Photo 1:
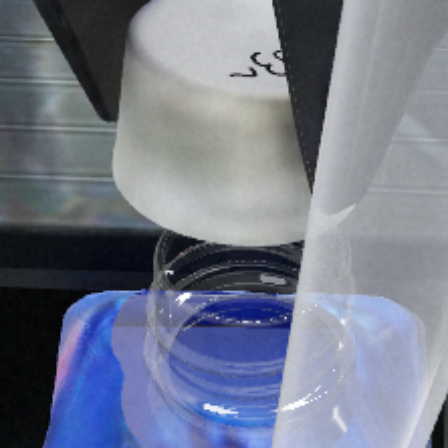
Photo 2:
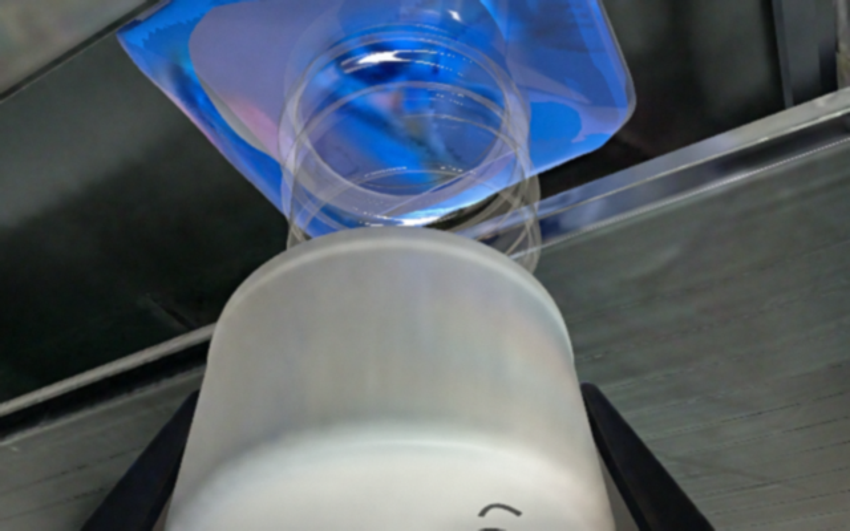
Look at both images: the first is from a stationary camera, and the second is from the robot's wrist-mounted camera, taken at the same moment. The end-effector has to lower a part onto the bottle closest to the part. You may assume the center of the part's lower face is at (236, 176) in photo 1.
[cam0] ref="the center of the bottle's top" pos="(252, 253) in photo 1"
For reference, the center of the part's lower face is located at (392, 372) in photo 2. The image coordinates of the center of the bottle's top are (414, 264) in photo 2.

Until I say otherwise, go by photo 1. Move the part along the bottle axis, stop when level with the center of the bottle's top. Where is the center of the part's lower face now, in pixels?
(237, 248)
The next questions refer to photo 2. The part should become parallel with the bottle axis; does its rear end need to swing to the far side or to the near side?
Far side
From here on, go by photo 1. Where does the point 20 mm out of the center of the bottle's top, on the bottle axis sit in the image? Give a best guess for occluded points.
(251, 166)
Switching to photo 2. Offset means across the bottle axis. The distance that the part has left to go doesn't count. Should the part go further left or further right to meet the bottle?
right
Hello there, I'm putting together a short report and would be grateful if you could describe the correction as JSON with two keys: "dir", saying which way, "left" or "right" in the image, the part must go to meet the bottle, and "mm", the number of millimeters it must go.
{"dir": "right", "mm": 3}
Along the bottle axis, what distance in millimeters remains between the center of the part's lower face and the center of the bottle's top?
17 mm
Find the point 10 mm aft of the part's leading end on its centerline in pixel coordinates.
(392, 441)
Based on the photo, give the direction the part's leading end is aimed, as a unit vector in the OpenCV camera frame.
[-0.04, -0.59, 0.81]
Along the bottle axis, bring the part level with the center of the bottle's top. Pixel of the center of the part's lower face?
(392, 265)
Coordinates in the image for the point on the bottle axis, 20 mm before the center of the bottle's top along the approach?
(418, 395)
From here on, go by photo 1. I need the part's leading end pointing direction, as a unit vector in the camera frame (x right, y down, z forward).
[-0.10, 0.79, 0.61]
